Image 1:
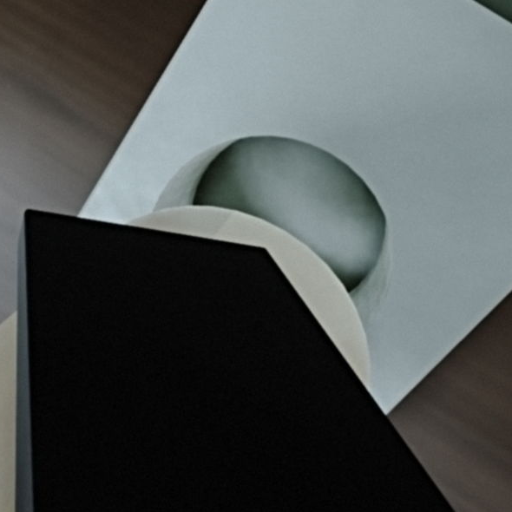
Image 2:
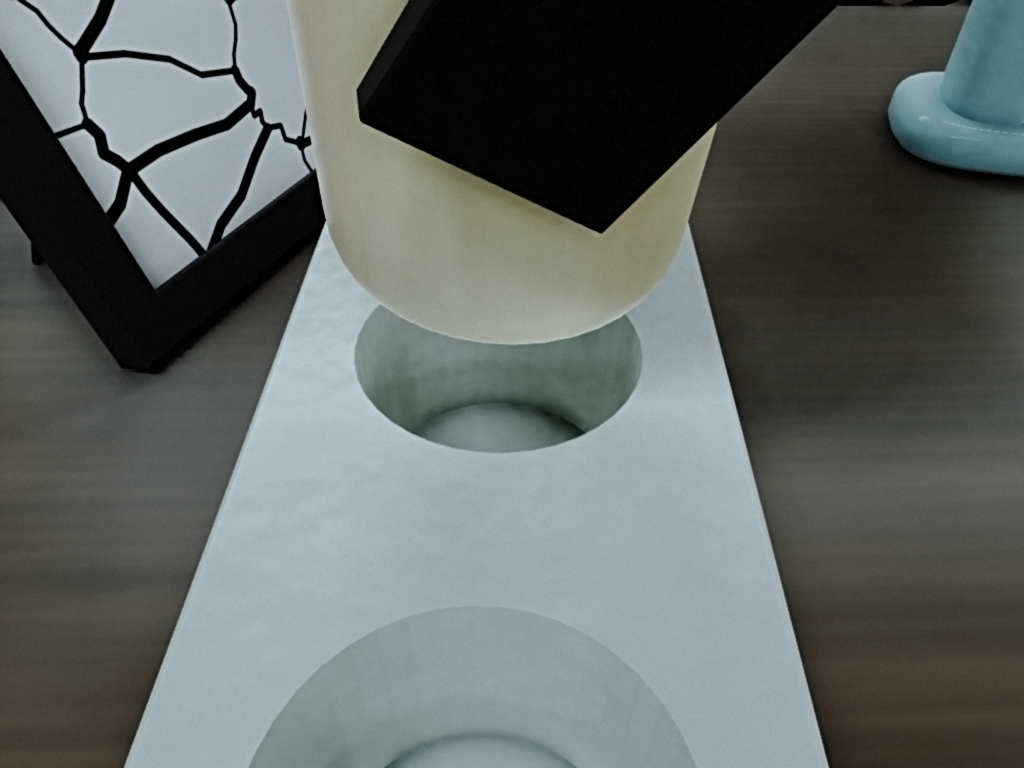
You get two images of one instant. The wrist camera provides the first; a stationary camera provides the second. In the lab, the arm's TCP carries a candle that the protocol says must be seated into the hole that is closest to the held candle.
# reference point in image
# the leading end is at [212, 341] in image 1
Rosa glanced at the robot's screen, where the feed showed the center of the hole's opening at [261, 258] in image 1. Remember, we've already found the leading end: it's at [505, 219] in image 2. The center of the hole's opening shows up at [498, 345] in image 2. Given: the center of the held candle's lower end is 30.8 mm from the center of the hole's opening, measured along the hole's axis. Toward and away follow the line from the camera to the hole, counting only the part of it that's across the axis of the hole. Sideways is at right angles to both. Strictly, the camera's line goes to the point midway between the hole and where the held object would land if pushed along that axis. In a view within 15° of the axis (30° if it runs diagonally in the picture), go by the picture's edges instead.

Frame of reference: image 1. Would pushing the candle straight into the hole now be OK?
No. Tilt the candle's back end 10° to the near side, pivoting on its leading end. Shift the candle 7.7 mm to the near side. Then slide it straight in.
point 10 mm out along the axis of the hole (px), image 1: [253, 270]
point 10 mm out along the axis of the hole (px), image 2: [499, 301]
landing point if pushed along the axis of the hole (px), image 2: [503, 374]
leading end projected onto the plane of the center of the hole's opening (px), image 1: [244, 288]

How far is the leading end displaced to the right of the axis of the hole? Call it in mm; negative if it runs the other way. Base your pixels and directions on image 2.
0.9

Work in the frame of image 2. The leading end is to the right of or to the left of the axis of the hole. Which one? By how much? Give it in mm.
right, 0.9 mm
